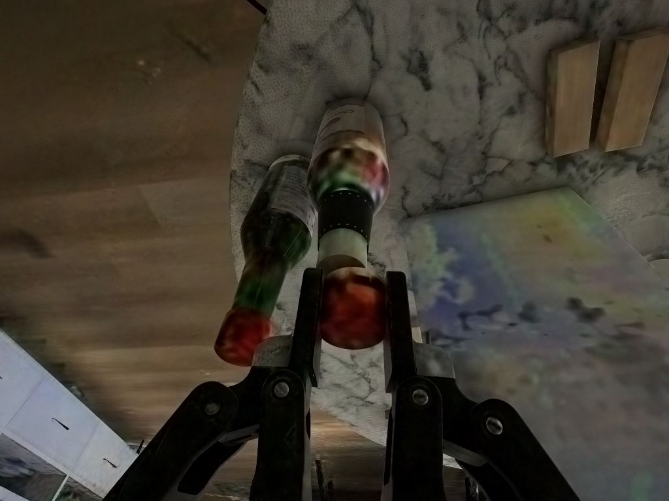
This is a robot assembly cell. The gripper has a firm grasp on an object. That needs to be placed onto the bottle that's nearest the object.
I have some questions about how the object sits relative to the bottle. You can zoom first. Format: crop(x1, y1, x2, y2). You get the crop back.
crop(290, 230, 430, 370)
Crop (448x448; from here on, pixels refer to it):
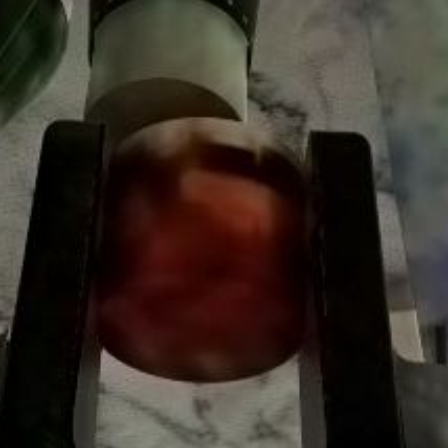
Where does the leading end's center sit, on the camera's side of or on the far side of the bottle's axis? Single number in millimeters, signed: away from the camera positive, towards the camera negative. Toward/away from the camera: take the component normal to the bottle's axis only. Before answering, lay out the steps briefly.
Leading end at (204, 185), bottle at (163, 142)
Gap along the axis ≈ 7.9 mm
Pushed straight on, it lands at (206, 142)
Its miss has a component of 3.1 px towards the camera
Scale that way ≈ 5.83 px/mm
Offset = 3.1 / 5.83 = 0.5 mm
Answer: -0.5
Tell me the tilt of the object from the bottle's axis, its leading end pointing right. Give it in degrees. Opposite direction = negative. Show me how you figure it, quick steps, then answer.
Leading end at (204, 185)
10 mm back along its center line: (201, 253)
If it were straight, that would be at (203, 248)
The difference has a component of 0.8 px left
At about 8.77 px/mm, that's 0.8 / 8.77 = 0.1 mm
Its tail end leans asin(0.1 / 10) = 1° that way, so its leading end points right
Answer: 1
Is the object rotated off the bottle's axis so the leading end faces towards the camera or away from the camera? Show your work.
If it were straight, the object would be seen about 45° from end-on
It's seen about 51° from end-on
Its tail end leans 51 - 45 = 6° away from the camera, so its leading end points towards the camera
Answer: towards
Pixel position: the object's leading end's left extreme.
(101, 179)
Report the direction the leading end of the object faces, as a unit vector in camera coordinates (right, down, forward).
[0.08, -0.70, 0.71]
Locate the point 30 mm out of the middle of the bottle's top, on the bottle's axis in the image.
(149, 334)
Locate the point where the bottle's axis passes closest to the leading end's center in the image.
(160, 186)
